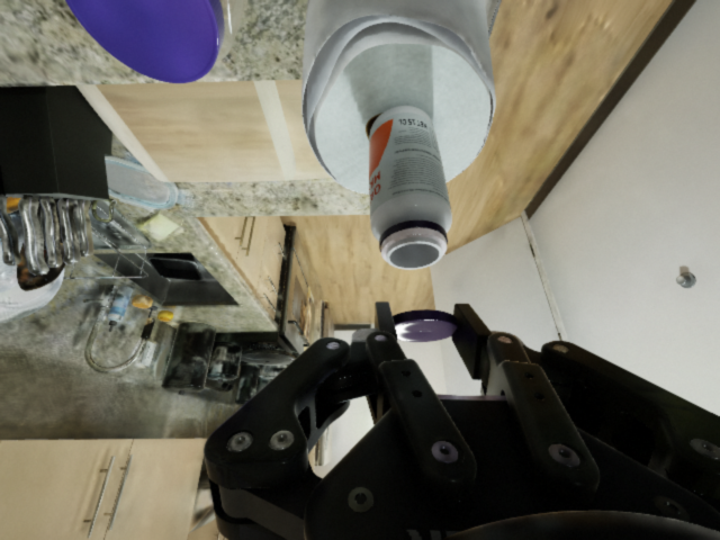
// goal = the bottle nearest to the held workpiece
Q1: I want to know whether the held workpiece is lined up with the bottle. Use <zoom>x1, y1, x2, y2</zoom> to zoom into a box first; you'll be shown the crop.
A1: <zoom>340, 220, 500, 380</zoom>
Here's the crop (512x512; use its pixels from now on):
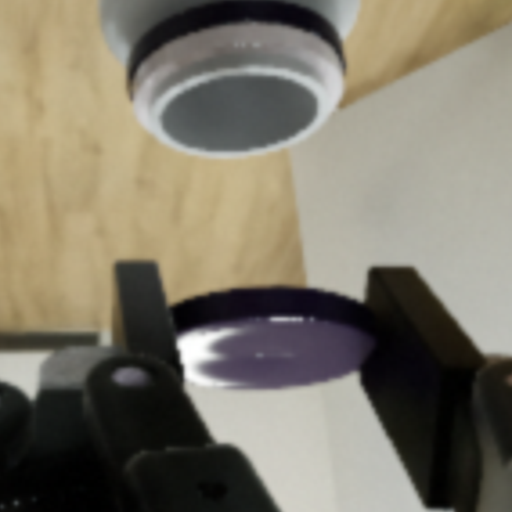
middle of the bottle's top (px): (238, 117)
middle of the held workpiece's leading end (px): (260, 329)
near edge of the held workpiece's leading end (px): (255, 285)
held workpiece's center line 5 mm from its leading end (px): (262, 357)
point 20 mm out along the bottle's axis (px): (249, 218)
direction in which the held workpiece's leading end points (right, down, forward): [0.02, -0.87, 0.50]
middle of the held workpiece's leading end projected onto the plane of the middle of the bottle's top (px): (240, 139)
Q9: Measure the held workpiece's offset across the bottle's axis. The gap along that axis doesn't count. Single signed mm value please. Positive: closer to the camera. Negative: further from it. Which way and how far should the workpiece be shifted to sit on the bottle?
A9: 8
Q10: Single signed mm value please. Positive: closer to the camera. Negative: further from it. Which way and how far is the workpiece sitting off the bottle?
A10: -8
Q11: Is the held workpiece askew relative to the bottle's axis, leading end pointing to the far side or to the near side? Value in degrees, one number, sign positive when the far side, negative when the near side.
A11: +2
